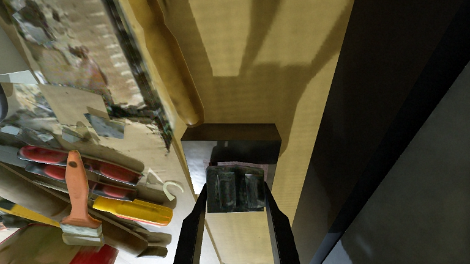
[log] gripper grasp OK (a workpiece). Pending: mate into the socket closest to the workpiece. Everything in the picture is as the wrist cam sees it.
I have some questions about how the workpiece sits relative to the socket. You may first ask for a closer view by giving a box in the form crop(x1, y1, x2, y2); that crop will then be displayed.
crop(200, 120, 300, 220)
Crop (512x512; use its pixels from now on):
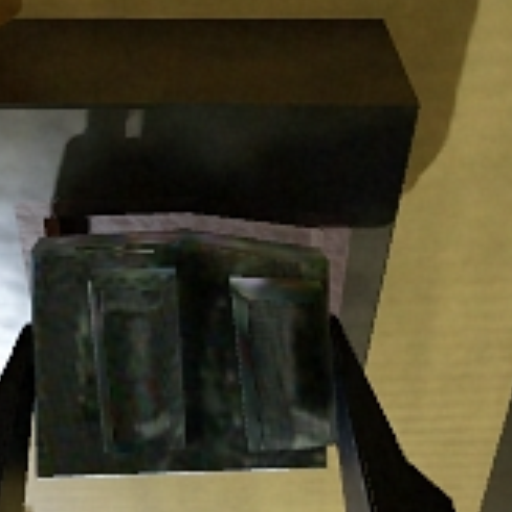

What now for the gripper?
Swing the workpiece's tail end 31° away from the camera, pivoting on its leading end. Then guide it straight in.

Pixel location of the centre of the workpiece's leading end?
(181, 337)

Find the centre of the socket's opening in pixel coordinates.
(183, 289)

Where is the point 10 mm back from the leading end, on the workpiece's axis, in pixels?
(181, 360)

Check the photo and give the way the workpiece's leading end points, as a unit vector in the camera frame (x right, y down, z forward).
[0.01, -0.04, 1.00]

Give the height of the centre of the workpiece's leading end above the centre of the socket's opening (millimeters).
12.0 mm
